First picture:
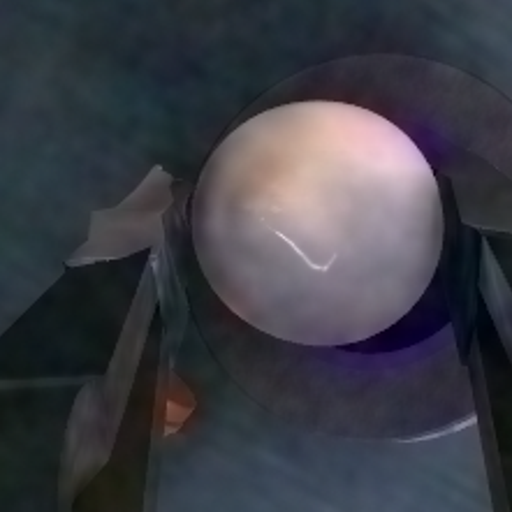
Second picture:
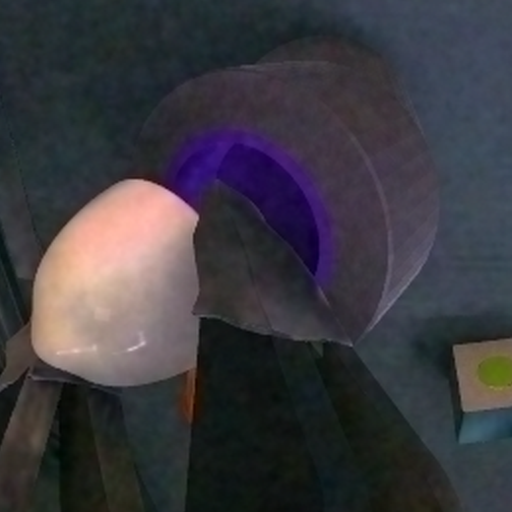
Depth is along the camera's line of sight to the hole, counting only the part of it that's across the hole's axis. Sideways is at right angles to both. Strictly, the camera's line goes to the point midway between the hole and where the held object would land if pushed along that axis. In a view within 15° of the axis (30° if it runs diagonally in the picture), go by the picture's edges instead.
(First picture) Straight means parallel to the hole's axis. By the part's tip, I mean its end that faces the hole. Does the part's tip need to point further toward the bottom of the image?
Yes

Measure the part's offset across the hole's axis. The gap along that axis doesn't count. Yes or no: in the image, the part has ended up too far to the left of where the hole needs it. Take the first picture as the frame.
Yes

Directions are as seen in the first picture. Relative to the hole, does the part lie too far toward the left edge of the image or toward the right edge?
It lies too far toward the left edge.

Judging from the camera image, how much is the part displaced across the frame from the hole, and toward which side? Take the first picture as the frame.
5 mm toward the left

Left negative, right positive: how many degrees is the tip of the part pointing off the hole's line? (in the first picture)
8°

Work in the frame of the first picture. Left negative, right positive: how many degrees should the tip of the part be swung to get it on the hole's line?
-8°

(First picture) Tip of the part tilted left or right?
Right
